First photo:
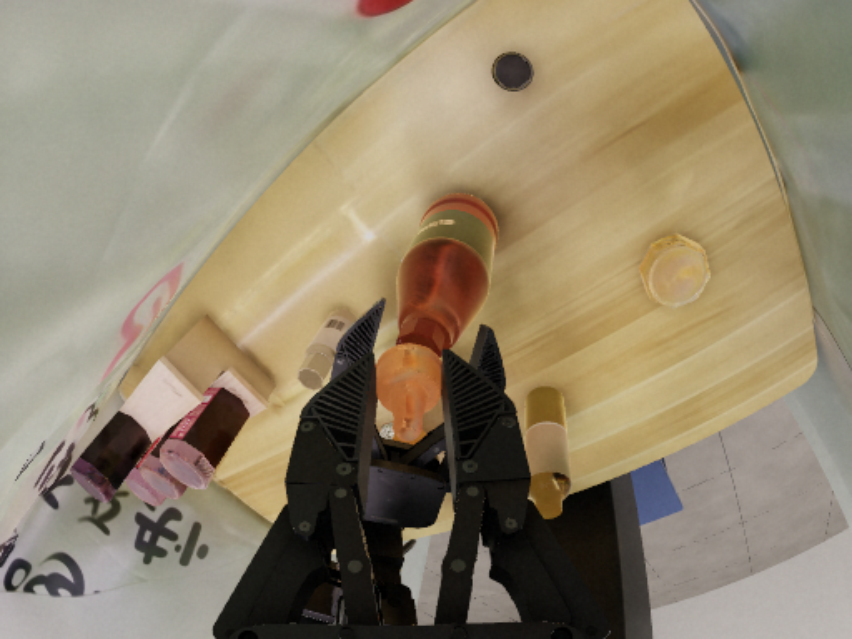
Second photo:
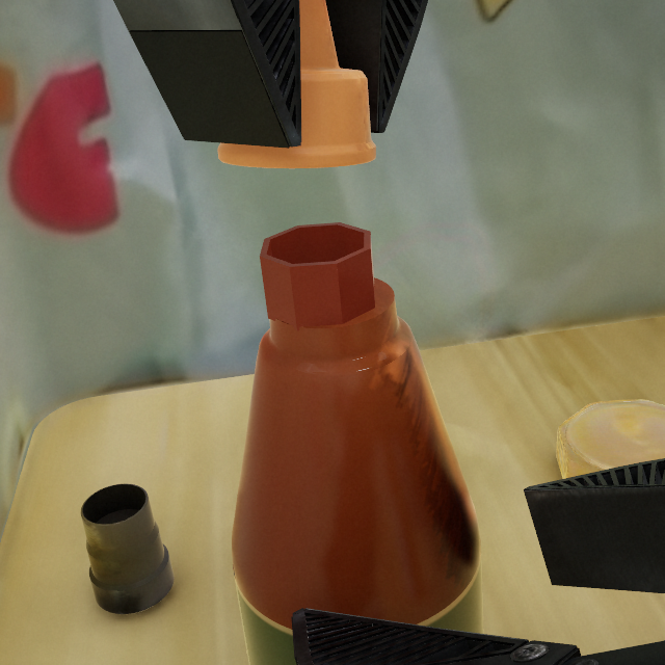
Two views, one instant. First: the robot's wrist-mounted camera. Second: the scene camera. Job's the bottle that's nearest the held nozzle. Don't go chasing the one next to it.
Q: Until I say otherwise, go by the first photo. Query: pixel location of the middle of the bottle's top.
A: [417, 352]
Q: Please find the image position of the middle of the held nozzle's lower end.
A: [409, 371]
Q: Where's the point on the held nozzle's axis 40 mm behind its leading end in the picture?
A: [408, 432]
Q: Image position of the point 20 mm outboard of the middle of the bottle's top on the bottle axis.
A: [408, 377]
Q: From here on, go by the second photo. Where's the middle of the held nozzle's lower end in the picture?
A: [297, 159]
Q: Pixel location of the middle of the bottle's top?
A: [315, 243]
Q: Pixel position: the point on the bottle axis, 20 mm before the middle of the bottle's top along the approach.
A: [306, 152]
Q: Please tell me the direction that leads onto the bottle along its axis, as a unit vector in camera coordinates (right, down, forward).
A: [0.09, 0.88, 0.46]
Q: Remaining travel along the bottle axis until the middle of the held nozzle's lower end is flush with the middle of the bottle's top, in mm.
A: 18.3 mm
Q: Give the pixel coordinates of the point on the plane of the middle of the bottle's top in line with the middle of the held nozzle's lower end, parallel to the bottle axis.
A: [306, 242]
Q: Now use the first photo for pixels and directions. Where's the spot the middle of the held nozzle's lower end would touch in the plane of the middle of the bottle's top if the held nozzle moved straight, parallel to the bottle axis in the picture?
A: [416, 348]
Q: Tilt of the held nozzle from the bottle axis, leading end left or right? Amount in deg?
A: Left, 11°
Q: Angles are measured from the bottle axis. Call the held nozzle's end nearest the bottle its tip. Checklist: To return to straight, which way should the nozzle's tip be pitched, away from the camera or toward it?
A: The tip should be pitched 4° toward the camera.
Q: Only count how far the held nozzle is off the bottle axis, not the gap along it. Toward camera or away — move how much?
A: 2.3 mm away from the camera.
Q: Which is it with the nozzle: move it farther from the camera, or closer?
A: Move it farther from the camera, 2.3 mm.
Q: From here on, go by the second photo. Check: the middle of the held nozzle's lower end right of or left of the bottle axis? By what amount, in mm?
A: Left, 1.9 mm
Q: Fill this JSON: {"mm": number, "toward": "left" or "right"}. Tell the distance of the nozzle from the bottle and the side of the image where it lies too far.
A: {"mm": 1.9, "toward": "left"}
